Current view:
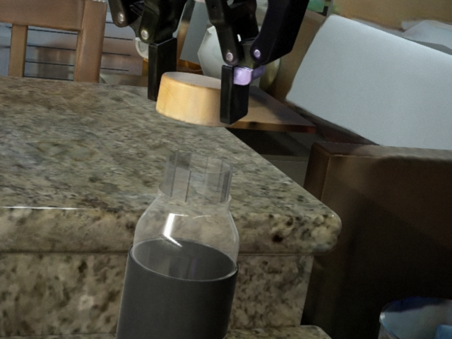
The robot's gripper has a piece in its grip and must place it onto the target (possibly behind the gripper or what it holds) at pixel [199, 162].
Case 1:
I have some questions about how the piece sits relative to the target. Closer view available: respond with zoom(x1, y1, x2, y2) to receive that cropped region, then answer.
zoom(120, 50, 260, 190)
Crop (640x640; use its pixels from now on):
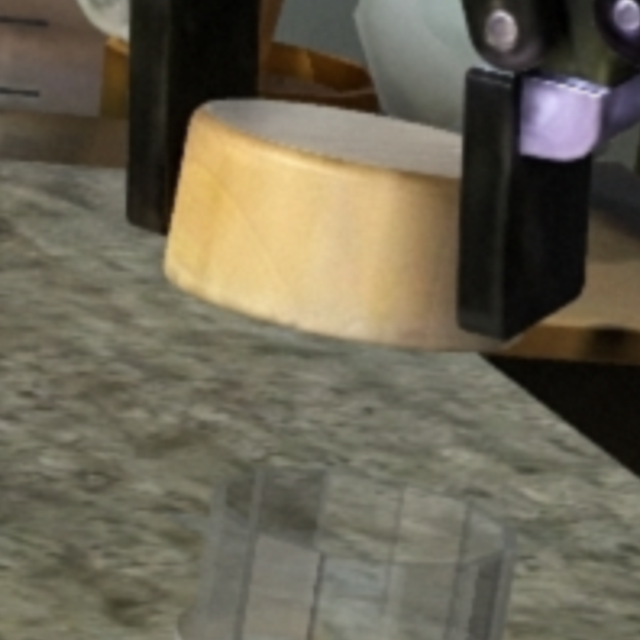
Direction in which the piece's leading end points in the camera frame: [-0.19, 0.95, 0.23]
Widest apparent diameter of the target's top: 313 px
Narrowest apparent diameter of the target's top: 87 px
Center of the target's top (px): (365, 515)
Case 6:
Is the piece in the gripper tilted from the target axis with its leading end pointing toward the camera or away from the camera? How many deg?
Toward, 2.9 degrees
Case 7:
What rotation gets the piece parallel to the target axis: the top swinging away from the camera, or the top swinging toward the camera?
Toward
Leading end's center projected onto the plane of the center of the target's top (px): (310, 499)
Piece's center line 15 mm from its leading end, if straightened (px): (359, 198)
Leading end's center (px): (342, 305)
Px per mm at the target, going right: 7.3
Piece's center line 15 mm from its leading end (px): (362, 198)
